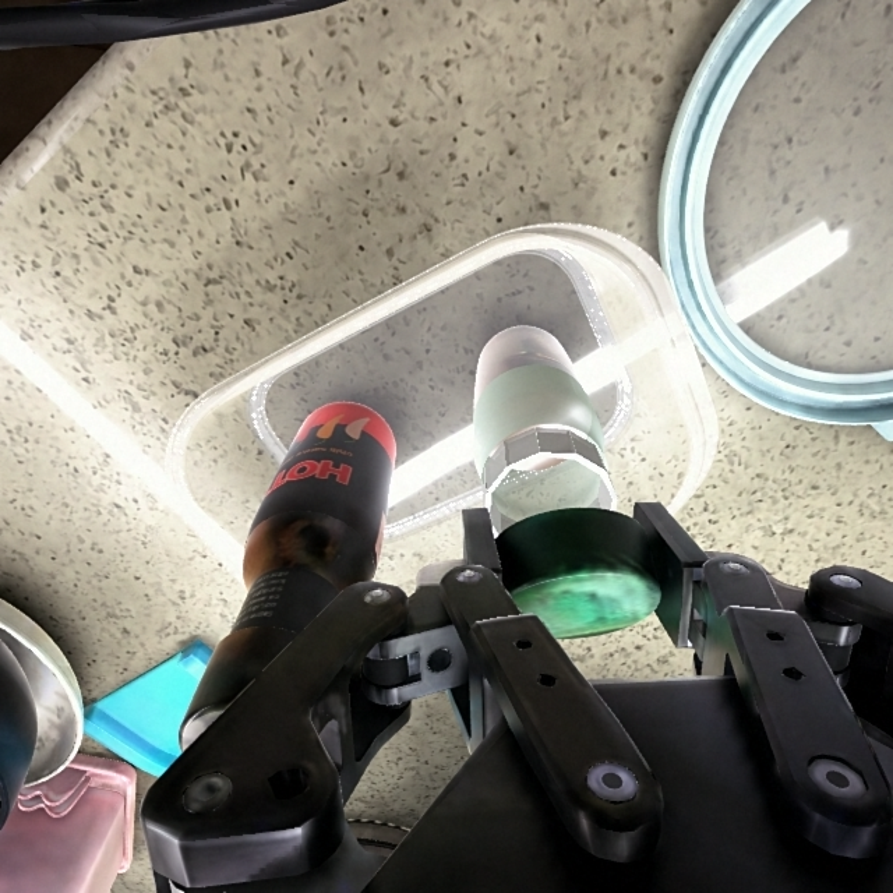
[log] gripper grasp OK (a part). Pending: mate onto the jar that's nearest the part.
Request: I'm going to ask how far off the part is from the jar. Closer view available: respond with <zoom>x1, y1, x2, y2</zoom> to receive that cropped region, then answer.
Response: <zoom>400, 370, 710, 680</zoom>
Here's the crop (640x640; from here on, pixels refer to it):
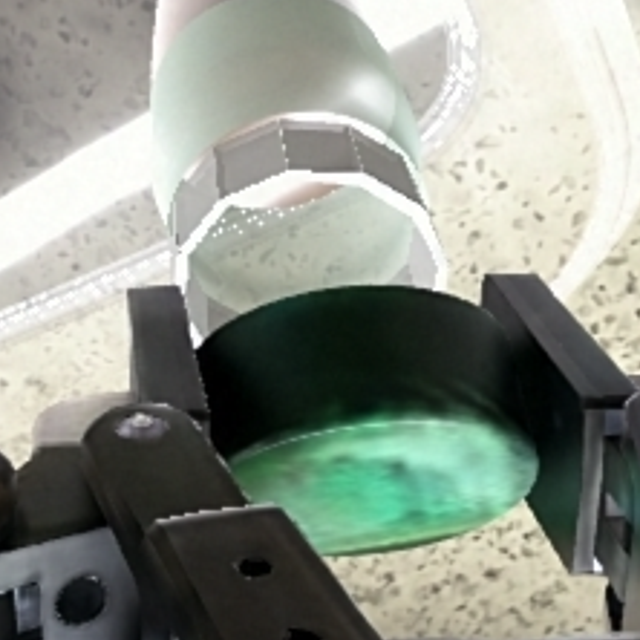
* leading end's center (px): [342, 368]
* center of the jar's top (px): [308, 288]
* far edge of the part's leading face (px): [360, 437]
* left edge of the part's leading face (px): [181, 391]
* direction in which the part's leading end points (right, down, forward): [-0.03, -0.79, 0.62]
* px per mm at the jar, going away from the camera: 6.2
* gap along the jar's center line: 8.2 mm
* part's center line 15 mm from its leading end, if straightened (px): [361, 449]
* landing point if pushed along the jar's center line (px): [334, 329]
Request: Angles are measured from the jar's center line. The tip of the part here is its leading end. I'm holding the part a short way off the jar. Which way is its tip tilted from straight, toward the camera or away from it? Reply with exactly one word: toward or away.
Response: toward
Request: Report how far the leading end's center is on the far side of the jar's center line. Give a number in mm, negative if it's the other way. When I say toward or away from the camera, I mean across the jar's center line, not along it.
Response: 7.3
